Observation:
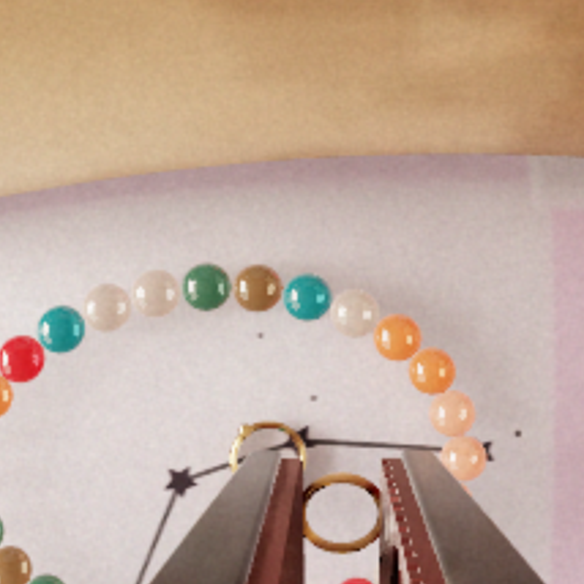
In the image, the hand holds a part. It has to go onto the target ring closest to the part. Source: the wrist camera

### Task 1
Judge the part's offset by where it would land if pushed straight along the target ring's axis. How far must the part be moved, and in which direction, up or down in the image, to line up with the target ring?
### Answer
3.8 mm up
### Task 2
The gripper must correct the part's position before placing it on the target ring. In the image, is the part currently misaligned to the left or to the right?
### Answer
To the right
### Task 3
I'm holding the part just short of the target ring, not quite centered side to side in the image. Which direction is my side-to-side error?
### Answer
Rightward.
